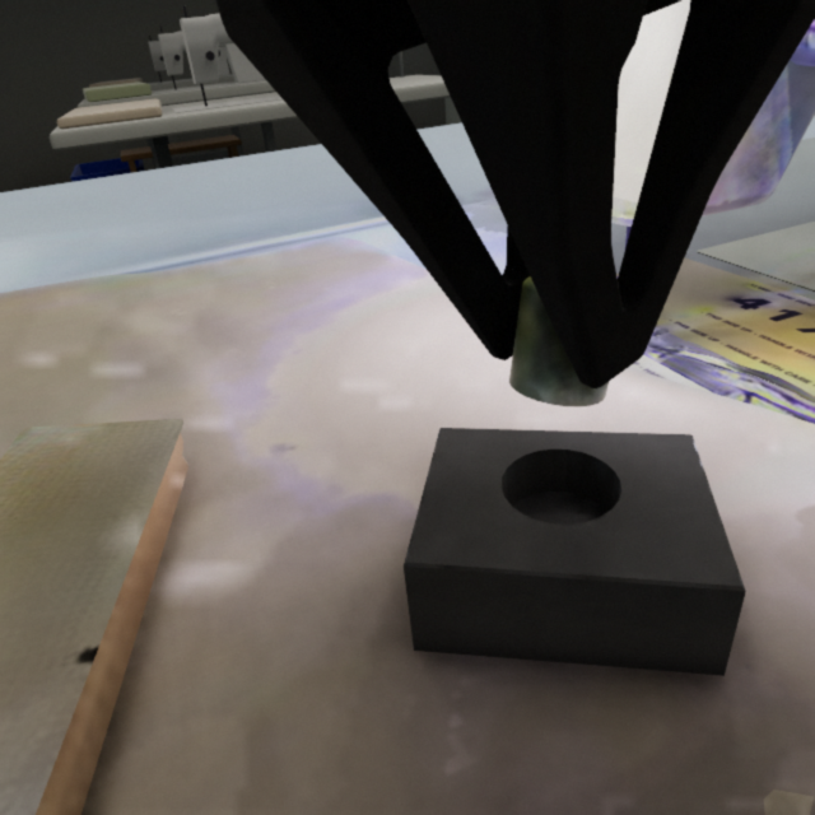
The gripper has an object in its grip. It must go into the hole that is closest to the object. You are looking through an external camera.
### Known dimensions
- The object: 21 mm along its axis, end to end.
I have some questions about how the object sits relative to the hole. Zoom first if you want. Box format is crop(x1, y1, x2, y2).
crop(410, 270, 690, 550)
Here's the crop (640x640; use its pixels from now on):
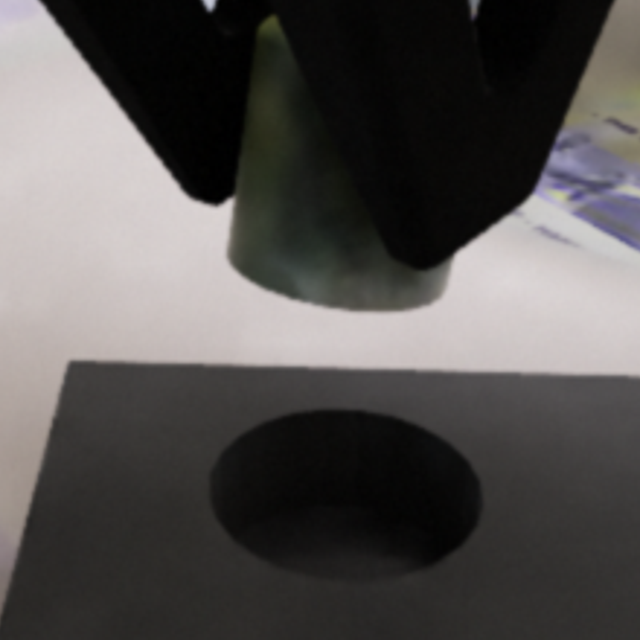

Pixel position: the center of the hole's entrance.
[343, 488]

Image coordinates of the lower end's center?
[335, 266]

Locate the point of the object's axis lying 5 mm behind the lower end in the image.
[345, 213]

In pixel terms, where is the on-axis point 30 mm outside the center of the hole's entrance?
[354, 206]

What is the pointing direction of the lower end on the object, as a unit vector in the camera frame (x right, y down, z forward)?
[-0.08, 0.91, 0.40]

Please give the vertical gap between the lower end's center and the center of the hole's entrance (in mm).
23.1 mm

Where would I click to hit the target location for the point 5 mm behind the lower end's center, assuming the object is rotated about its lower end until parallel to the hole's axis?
[336, 216]

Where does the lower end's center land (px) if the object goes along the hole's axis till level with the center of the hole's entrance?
[327, 475]

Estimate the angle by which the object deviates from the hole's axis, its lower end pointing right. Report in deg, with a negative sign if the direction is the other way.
-8

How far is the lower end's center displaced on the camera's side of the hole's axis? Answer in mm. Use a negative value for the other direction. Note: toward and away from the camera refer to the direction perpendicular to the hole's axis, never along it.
-1.9

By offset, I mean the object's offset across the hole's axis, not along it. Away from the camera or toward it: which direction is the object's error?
Away from the camera.

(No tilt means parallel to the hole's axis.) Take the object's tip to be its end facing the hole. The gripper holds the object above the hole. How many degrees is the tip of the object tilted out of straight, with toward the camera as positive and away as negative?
+9°

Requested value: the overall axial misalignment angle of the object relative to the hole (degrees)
12 deg

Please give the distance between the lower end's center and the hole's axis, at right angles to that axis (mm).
2.4 mm
